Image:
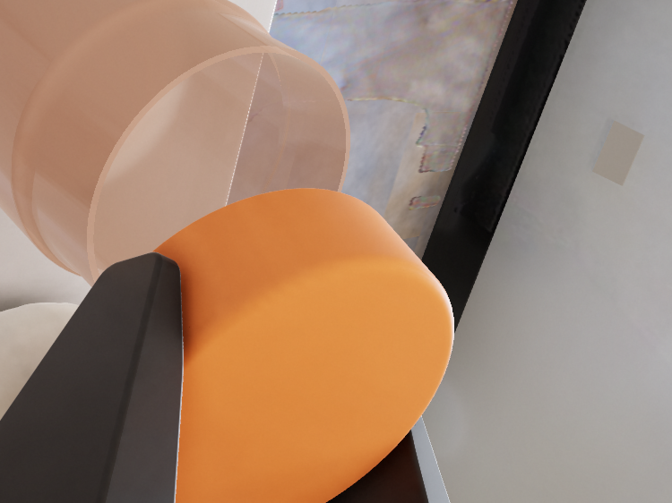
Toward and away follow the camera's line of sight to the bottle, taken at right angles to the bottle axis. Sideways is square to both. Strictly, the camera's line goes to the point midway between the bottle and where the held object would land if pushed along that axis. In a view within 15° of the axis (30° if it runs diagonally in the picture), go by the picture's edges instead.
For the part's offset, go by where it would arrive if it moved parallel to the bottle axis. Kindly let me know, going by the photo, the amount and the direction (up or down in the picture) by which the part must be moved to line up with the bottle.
Up, 14.3 mm
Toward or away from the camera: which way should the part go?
Toward the camera
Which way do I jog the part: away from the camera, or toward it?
toward
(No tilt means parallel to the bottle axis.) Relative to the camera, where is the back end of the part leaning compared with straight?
Toward the camera
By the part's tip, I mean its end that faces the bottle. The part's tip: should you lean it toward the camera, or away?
toward
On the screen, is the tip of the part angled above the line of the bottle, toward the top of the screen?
Yes
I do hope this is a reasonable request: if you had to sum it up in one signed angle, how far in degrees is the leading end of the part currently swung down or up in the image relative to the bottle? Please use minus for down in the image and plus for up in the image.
+11°
